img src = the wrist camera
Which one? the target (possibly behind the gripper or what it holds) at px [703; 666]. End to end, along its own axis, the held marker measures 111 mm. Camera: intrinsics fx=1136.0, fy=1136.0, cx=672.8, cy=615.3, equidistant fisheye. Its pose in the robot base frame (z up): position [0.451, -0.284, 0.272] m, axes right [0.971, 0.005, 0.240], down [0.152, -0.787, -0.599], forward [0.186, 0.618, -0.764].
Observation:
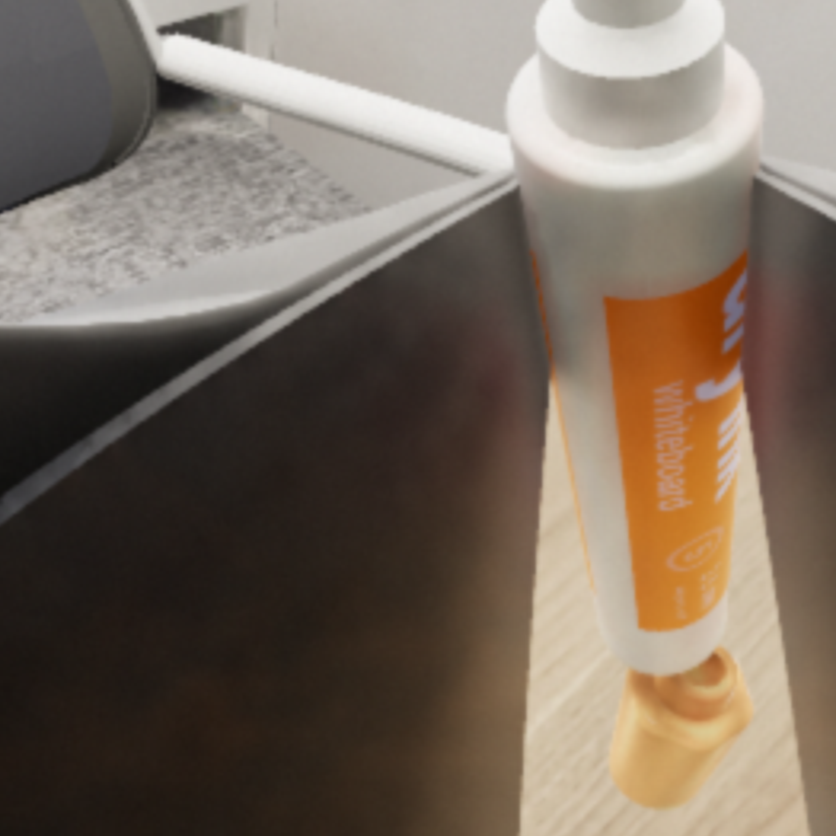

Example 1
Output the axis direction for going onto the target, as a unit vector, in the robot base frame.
[0.00, 0.00, -1.00]

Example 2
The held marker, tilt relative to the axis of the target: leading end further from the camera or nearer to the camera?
further

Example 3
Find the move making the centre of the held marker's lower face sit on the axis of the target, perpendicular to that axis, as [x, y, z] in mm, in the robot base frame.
[7.5, -2.8, 0.0]

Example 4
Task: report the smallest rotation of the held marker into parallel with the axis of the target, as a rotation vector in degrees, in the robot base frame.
[-16, 14, 0]

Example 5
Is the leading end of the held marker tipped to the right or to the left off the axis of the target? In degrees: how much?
right, 8 deg

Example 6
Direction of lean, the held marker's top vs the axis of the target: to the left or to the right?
left
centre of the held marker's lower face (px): [661, 615]
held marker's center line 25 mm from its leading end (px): [657, 534]
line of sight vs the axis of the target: 38 deg
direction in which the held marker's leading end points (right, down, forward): [0.01, 0.38, 0.92]
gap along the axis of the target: 6.4 mm
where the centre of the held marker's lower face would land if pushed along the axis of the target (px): [651, 642]
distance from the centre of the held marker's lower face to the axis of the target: 8.0 mm
